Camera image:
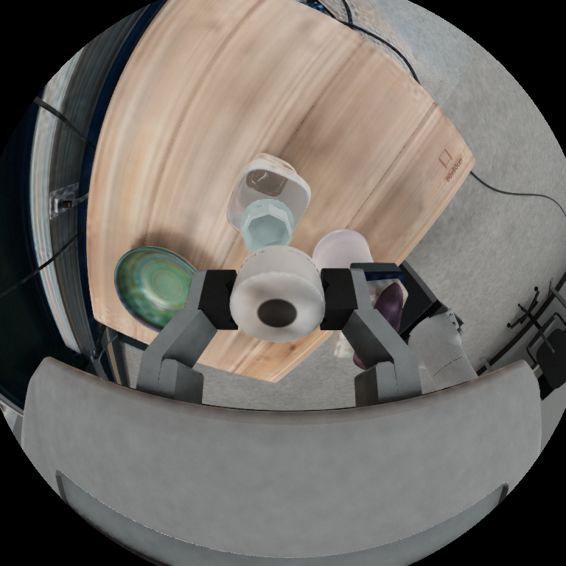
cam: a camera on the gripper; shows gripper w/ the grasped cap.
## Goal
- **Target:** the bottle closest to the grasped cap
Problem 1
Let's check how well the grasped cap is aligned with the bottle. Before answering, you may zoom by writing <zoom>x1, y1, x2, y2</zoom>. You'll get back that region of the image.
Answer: <zoom>190, 180, 350, 340</zoom>
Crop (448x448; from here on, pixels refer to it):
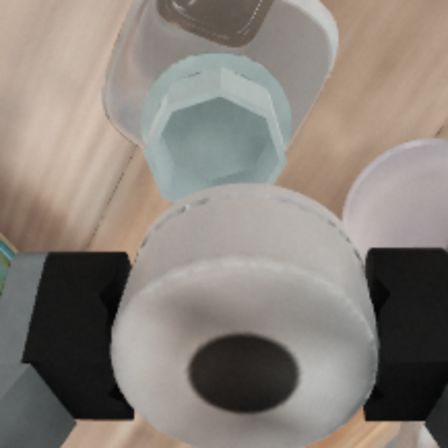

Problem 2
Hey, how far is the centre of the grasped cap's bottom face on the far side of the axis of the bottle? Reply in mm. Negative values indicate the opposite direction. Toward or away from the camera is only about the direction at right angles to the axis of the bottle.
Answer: 3.6

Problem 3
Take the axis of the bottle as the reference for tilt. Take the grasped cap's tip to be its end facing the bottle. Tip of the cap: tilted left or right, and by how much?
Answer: Right by 4°

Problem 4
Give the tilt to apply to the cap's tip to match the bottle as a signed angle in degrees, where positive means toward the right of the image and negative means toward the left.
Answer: -4°
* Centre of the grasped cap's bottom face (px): (248, 285)
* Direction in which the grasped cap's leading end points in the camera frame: [0.02, -0.60, 0.80]
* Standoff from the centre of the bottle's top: 34.4 mm
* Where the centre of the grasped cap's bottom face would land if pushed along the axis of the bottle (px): (241, 173)
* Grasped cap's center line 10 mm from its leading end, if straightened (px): (252, 334)
